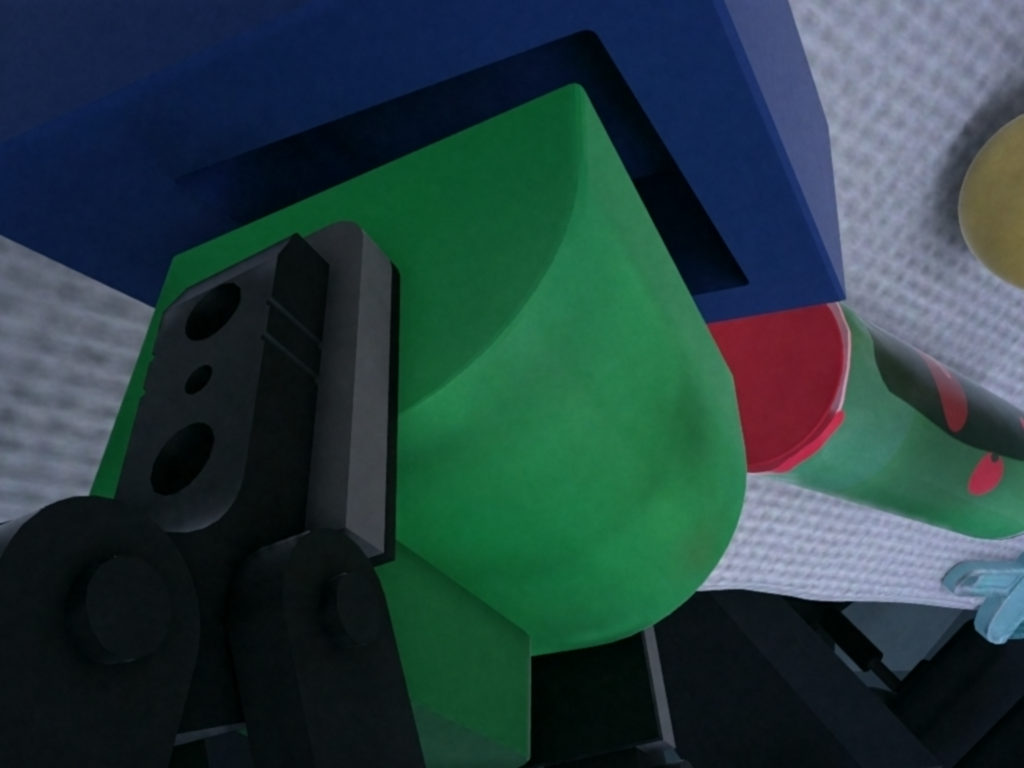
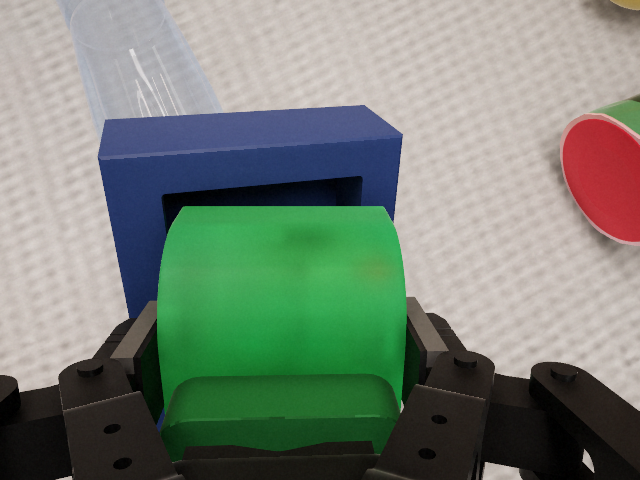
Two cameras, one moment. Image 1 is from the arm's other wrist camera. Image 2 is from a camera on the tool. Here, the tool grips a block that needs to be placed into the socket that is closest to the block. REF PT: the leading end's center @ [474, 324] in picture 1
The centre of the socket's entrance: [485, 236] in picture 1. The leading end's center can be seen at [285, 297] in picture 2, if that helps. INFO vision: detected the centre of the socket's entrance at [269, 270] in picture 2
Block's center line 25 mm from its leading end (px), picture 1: [465, 467]
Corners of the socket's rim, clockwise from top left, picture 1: [170, 179], [592, 26], [751, 284], [430, 344]
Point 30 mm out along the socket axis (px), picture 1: [473, 425]
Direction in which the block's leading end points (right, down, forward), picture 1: [0.02, -0.81, 0.59]
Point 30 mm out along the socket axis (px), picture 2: [289, 324]
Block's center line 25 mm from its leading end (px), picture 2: [284, 338]
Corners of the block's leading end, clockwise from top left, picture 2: [181, 206], [385, 206], [374, 375], [195, 379]
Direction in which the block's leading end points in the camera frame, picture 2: [-0.05, -0.36, 0.93]
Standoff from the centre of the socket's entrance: 13.0 mm
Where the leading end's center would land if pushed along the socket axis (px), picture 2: [276, 275]
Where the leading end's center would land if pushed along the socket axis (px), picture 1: [479, 247]
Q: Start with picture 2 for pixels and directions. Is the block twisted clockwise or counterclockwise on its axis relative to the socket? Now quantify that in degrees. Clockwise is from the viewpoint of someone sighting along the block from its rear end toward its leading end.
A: 1 degree clockwise
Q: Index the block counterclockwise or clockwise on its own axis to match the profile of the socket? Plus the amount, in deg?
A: 1 degree counterclockwise
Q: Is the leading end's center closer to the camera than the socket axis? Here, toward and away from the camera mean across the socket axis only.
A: No
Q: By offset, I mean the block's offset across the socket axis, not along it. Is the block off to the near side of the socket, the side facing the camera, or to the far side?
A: far
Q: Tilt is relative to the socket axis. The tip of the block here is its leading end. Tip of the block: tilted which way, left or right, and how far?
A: 10° to the right
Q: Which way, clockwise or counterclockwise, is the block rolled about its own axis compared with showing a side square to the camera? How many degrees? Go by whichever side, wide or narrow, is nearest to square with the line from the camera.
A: 1 degree counterclockwise
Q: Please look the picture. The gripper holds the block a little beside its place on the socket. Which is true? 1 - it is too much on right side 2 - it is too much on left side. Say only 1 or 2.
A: 1
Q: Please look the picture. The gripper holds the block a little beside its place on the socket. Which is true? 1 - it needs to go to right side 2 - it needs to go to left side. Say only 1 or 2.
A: 2
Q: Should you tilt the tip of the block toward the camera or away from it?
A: toward
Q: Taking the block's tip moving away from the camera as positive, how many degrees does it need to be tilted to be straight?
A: -12°
